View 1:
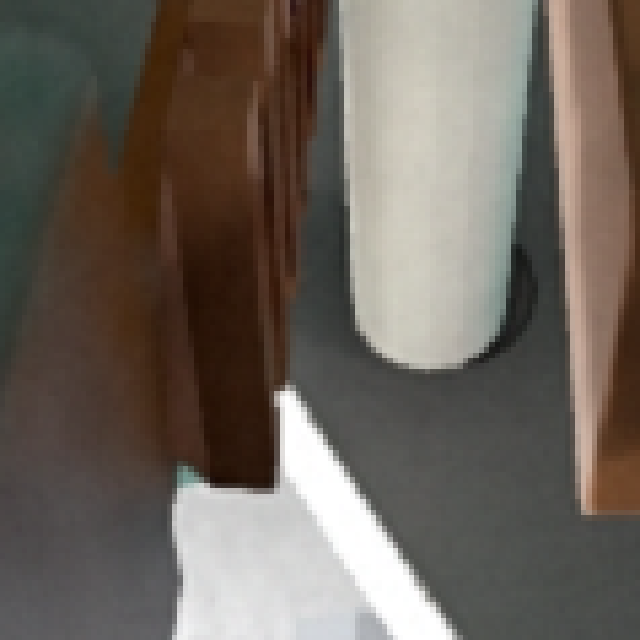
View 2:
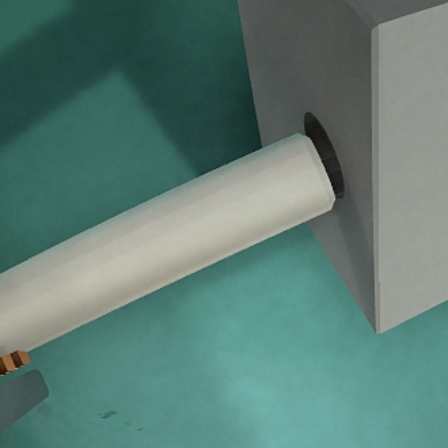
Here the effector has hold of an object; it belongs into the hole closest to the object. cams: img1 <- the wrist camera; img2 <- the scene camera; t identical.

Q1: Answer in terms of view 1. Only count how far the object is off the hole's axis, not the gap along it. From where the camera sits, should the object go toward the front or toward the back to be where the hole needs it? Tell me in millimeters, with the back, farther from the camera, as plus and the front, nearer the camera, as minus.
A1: +2.5 mm
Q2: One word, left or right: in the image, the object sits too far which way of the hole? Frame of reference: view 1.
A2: left
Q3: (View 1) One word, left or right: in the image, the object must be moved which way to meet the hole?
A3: right
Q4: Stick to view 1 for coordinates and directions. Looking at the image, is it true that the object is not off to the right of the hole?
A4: Yes
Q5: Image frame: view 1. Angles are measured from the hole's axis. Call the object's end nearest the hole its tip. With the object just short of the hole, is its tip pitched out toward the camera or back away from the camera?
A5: Out toward the camera
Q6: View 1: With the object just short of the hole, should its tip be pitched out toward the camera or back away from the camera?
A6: Back away from the camera
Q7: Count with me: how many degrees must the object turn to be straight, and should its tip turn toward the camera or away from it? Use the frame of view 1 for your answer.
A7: 9 degrees, away from the camera.
